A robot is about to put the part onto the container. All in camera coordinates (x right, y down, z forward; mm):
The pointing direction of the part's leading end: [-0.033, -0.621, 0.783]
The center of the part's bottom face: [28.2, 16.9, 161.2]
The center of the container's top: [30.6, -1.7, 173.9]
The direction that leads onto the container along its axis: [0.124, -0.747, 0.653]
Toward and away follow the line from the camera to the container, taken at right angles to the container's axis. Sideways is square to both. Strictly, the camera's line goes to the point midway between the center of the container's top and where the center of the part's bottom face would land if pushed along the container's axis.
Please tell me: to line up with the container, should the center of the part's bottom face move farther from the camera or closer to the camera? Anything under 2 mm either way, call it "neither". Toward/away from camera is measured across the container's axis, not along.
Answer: Closer

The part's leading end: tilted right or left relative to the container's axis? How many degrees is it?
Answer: Left, 10°

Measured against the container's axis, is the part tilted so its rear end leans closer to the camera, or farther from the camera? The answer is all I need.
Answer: Closer
